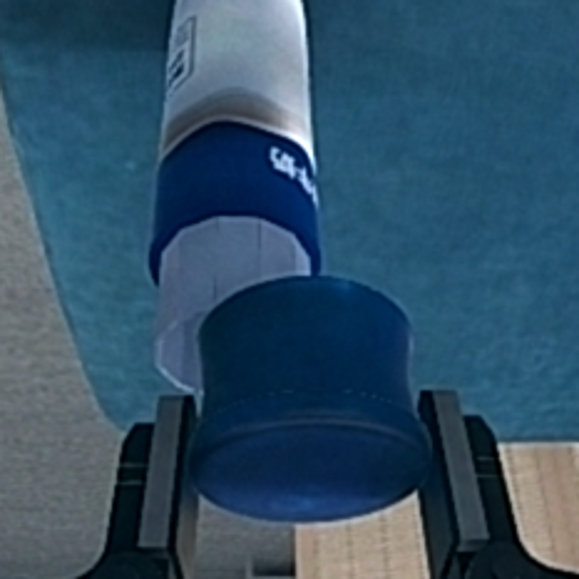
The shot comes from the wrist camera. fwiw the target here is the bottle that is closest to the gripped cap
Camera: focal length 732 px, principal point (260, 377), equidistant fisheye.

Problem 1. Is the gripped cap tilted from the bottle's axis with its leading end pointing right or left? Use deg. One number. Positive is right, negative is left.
1
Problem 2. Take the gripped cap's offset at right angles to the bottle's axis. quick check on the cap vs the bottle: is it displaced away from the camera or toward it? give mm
toward the camera, 17 mm
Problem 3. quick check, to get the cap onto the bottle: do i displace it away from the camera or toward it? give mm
away from the camera, 17 mm
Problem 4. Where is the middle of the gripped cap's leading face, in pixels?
(304, 345)
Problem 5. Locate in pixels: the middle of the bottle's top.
(234, 357)
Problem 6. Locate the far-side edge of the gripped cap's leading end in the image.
(302, 401)
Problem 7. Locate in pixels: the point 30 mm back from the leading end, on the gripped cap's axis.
(310, 470)
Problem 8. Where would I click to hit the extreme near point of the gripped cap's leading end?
(308, 274)
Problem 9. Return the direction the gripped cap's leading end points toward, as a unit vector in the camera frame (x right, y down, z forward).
[0.00, -0.84, 0.55]
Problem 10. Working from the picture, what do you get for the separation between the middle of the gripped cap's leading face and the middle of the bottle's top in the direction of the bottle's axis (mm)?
9 mm
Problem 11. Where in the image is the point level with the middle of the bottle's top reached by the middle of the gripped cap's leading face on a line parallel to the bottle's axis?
(302, 313)
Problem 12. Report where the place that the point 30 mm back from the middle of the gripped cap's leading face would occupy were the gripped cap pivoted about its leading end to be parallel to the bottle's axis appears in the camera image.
(311, 471)
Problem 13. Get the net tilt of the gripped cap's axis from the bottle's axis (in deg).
1°
